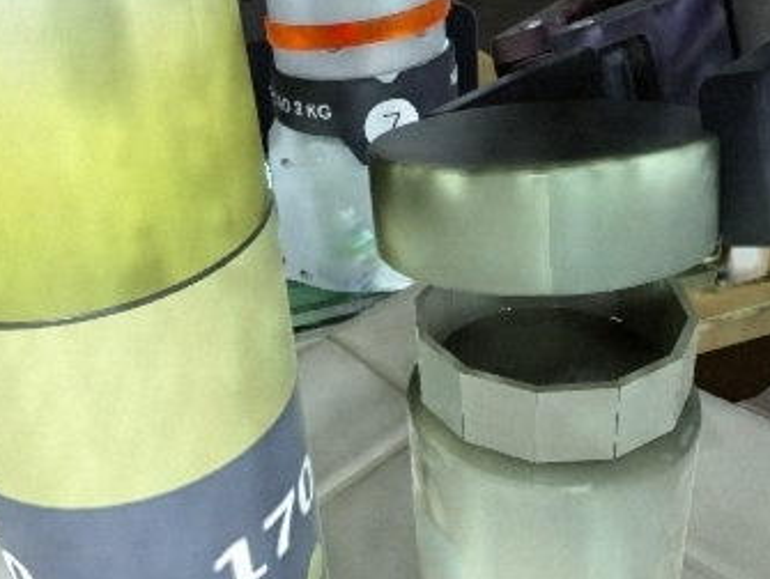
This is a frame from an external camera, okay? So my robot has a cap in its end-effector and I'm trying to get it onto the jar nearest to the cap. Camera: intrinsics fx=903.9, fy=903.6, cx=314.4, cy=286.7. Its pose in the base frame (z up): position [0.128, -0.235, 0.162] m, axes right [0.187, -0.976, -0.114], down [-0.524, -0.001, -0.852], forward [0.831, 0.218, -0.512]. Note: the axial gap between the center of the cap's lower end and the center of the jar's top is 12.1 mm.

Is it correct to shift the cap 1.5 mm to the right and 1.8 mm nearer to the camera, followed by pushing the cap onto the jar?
Not yet. That move goes the wrong way. Swing the cap's tail end 3° to the right and 11° nearer to the camera, pivoting on its lower end. Shift the cap 1.5 mm to the right and 1.8 mm further from the camera. Then guide it straight on.
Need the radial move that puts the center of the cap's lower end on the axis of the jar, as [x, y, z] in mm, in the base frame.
[1.8, -1.5, 0.0]
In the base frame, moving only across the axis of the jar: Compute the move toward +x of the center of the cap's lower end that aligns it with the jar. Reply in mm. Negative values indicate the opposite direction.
1.8
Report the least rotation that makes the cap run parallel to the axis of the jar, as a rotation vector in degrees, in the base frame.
[2, -11, 0]
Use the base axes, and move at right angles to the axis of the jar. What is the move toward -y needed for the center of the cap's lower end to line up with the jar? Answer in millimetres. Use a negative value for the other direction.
1.5
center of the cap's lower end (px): [539, 237]
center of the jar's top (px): [549, 307]
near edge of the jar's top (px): [548, 392]
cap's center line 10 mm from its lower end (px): [537, 163]
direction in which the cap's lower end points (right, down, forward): [0.11, 0.94, 0.34]
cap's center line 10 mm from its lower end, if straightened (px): [541, 167]
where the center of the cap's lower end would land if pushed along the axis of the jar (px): [538, 314]
